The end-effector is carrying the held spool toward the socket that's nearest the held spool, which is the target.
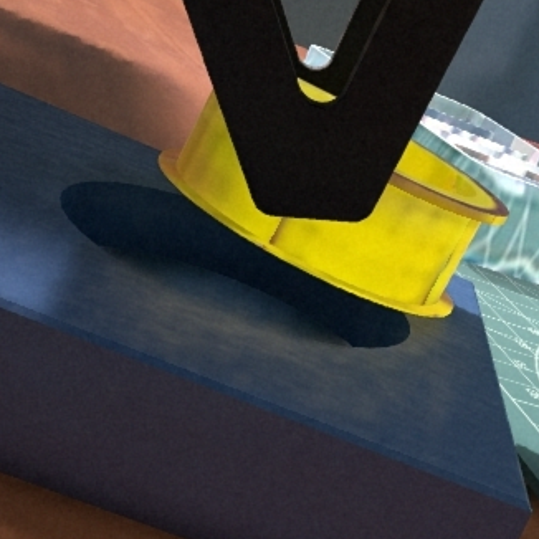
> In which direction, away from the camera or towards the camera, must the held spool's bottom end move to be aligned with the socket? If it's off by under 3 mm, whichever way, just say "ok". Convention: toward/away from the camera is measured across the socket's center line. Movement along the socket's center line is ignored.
towards

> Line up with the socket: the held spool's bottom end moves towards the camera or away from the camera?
towards

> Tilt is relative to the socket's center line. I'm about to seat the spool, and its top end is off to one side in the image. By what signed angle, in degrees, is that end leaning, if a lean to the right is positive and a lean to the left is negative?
5°

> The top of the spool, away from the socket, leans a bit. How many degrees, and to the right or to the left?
5° to the right

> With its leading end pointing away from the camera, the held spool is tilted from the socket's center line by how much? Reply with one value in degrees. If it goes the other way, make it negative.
-1

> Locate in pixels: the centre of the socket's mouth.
(242, 260)

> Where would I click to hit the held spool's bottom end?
(310, 232)

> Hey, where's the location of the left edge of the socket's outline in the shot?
(65, 187)

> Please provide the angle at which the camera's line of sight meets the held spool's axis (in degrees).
79 degrees

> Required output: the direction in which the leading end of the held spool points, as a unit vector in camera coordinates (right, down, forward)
[-0.49, 0.84, 0.22]

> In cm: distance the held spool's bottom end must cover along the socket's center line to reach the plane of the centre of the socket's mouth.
0.44 cm

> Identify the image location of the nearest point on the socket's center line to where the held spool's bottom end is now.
(254, 232)

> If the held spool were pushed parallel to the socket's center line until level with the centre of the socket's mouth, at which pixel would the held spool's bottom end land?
(299, 258)

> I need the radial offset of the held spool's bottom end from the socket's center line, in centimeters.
1.52 cm
